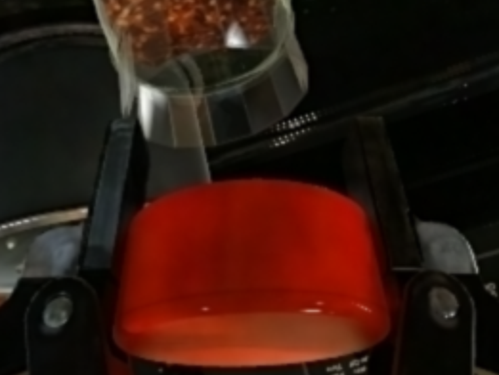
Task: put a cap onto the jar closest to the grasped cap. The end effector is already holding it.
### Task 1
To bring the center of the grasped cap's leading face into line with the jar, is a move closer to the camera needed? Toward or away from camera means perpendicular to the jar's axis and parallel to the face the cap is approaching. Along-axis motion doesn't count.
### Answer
Yes
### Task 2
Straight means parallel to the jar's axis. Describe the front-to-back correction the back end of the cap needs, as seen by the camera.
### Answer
Leaning away from the camera
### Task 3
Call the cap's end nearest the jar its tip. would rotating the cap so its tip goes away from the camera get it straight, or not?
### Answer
no
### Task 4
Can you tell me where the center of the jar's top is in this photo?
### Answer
x=220, y=104
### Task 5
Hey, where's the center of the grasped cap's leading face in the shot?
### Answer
x=248, y=236
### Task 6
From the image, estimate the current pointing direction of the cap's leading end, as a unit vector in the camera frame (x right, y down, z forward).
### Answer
[-0.03, -0.74, 0.67]
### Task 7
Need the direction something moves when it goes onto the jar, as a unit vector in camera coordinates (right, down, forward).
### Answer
[-0.23, -0.81, 0.54]
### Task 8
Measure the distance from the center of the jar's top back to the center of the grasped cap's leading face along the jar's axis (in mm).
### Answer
33.1
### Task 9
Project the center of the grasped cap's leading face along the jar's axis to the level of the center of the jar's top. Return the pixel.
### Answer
x=220, y=119
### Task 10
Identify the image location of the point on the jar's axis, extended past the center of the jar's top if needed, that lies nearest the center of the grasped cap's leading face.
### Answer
x=249, y=228
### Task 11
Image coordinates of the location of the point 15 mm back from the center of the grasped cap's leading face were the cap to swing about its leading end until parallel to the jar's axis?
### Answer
x=264, y=305
